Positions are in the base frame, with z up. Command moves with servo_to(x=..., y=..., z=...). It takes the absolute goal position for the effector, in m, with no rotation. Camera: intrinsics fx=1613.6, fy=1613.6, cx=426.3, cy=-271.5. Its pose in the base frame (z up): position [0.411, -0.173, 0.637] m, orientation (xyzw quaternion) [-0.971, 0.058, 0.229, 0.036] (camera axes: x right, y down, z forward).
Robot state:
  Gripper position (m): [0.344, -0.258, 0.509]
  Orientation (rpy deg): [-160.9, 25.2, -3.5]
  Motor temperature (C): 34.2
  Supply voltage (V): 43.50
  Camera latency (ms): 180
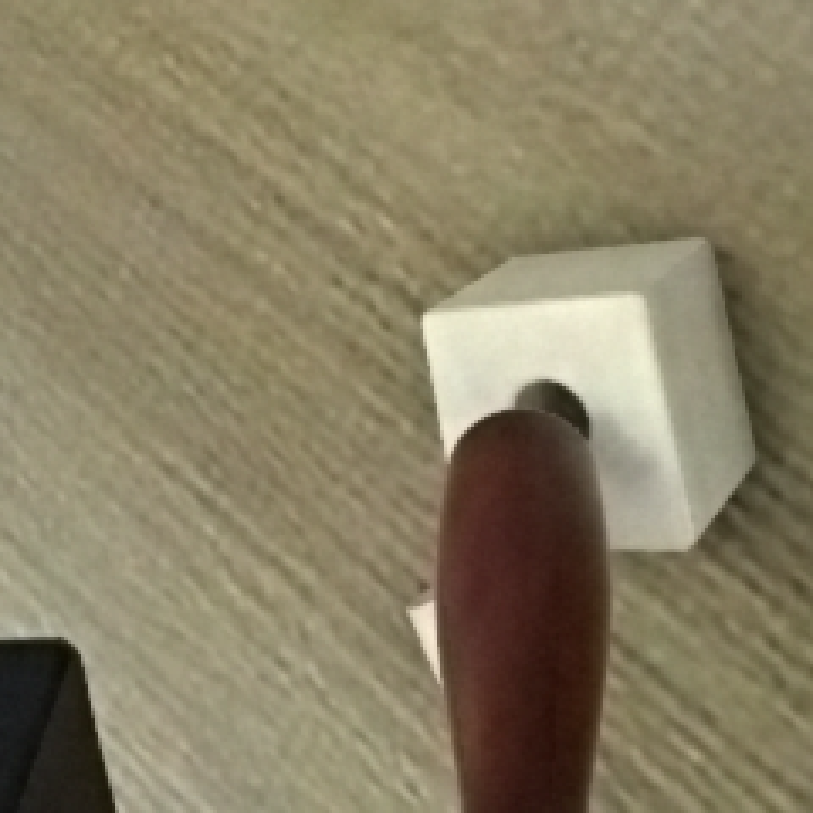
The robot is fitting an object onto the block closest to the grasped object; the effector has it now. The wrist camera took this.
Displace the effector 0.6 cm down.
servo_to(x=0.344, y=-0.258, z=0.503)
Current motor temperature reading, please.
34.2 C
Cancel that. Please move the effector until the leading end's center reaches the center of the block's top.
servo_to(x=0.345, y=-0.255, z=0.502)
